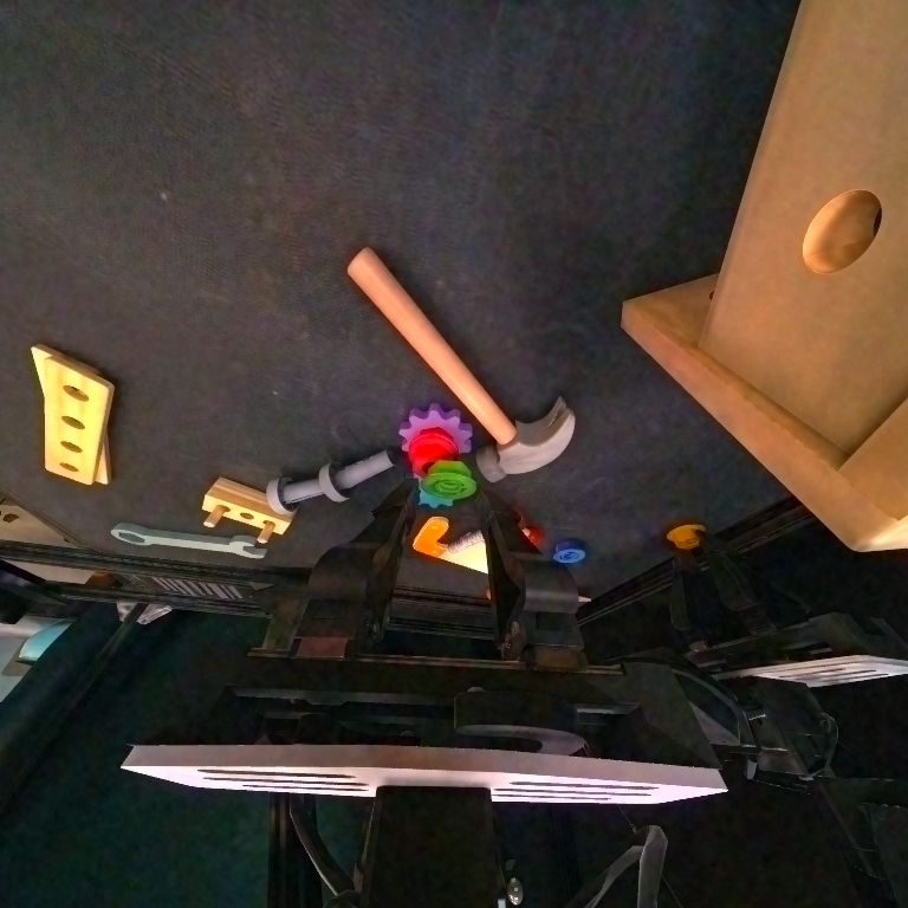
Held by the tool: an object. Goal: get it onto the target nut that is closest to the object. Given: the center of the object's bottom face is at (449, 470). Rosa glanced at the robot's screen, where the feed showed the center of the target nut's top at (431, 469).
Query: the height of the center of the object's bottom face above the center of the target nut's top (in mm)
4.1 mm

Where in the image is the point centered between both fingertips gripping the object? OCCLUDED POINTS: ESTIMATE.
(448, 483)

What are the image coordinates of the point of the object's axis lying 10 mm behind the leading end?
(448, 484)

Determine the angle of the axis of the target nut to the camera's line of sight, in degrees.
48.7°

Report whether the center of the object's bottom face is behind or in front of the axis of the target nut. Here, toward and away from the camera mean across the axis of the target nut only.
In front

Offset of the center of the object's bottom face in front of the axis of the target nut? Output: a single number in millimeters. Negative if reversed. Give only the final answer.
5.1

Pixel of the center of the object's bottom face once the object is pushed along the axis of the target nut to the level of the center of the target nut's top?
(449, 465)

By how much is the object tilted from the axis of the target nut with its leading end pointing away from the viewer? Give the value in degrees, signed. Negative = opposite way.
-11.5

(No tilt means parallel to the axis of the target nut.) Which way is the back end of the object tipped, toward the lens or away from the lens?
Away from the lens

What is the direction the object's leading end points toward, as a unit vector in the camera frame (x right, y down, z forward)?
[0.04, -0.83, 0.55]
